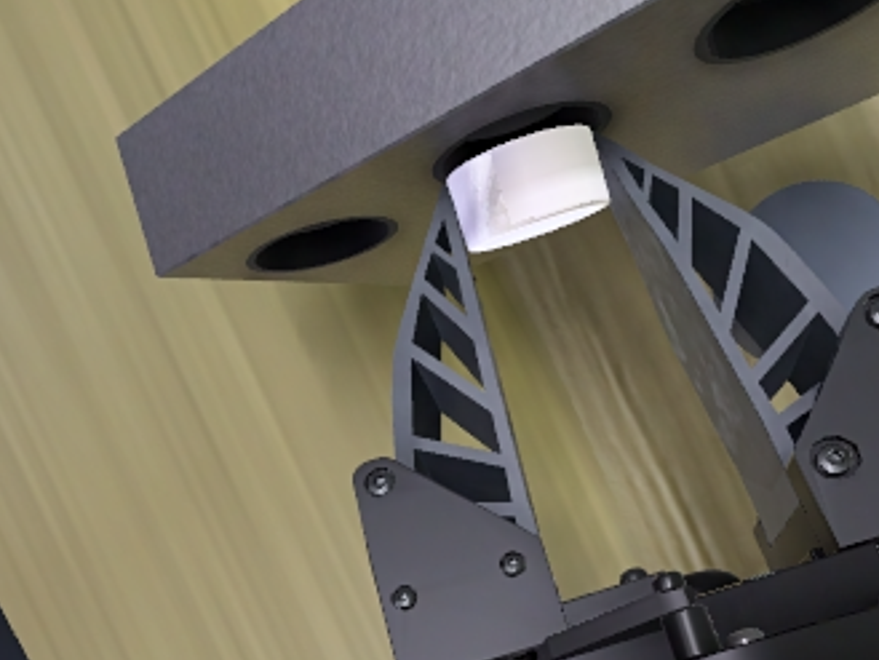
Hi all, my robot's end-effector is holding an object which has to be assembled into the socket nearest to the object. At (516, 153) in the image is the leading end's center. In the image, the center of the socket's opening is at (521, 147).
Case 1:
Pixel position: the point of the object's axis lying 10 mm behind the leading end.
(532, 207)
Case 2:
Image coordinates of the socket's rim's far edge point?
(527, 170)
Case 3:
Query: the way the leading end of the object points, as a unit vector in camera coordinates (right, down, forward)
[-0.31, -0.94, -0.16]
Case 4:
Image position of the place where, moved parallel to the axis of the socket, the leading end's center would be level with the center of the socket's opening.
(513, 143)
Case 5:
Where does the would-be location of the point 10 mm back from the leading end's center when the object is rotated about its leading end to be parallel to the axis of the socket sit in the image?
(531, 206)
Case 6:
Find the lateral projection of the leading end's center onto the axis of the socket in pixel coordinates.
(523, 156)
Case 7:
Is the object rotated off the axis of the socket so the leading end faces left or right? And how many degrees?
1° left
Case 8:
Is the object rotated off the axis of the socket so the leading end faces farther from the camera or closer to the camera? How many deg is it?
7° closer
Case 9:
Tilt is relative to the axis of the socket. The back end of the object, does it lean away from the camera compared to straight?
Yes
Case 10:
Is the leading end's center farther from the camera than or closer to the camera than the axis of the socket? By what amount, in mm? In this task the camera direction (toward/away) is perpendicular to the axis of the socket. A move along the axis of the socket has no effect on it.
3 mm closer
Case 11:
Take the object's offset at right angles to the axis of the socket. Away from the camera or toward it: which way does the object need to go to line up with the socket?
away
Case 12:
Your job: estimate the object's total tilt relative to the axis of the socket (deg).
7
